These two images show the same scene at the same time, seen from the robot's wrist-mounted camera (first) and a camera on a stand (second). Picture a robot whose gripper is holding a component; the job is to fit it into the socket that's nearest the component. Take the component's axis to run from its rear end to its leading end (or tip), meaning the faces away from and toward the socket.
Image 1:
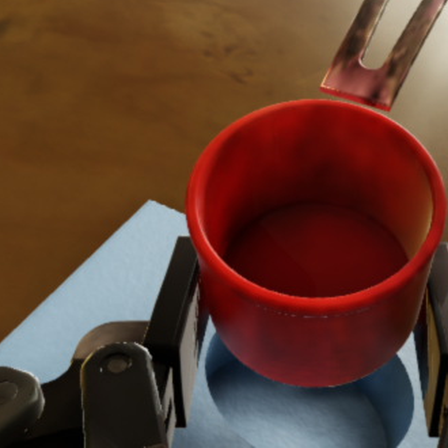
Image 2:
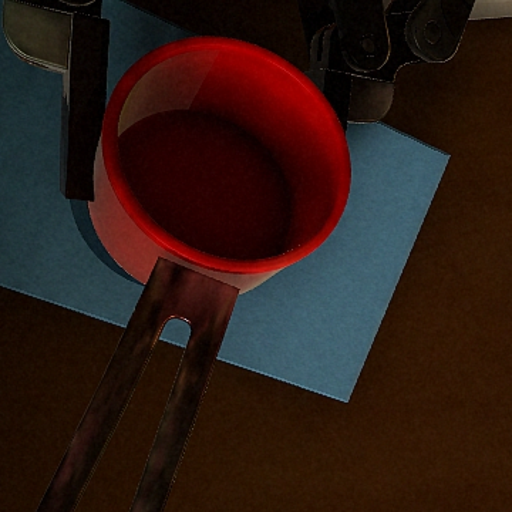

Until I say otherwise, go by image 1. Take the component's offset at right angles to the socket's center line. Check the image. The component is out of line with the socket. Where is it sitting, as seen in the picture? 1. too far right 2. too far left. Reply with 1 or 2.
2
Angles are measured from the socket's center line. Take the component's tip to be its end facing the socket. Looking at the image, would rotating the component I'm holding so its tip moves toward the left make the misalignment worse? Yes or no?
No
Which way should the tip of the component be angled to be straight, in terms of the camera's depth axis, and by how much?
Toward the camera, 23°
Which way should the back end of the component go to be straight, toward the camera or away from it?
Away from the camera, by 23°.
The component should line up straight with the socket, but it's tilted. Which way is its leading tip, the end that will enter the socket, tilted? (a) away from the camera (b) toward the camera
a
